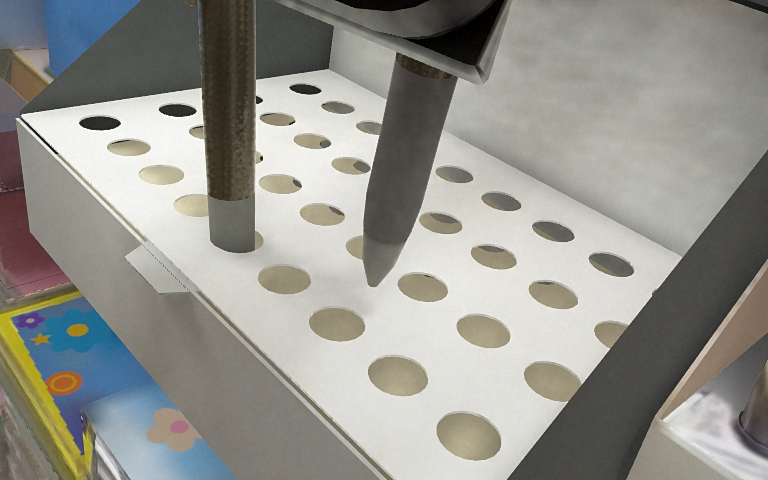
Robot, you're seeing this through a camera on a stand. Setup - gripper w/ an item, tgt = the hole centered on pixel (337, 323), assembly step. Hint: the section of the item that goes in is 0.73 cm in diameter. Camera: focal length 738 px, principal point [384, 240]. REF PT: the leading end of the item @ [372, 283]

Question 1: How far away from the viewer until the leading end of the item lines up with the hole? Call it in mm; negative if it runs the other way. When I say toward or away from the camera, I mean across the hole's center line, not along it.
-3.6

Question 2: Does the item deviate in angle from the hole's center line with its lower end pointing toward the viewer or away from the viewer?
away

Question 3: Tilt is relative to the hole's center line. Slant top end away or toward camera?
away

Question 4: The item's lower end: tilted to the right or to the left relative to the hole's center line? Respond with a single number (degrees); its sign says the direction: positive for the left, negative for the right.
3

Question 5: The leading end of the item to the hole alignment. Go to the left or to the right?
left

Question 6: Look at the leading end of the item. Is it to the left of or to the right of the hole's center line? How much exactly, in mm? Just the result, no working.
6.1 mm right

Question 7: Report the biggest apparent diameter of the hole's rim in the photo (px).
57

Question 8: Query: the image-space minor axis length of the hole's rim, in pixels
35

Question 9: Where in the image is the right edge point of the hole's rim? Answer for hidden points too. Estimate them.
[365, 327]

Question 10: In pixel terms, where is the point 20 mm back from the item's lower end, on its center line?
[392, 206]

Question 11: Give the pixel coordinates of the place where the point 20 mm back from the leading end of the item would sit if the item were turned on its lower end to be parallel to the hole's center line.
[386, 198]

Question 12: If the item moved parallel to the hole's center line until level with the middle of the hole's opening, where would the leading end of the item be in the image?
[367, 317]
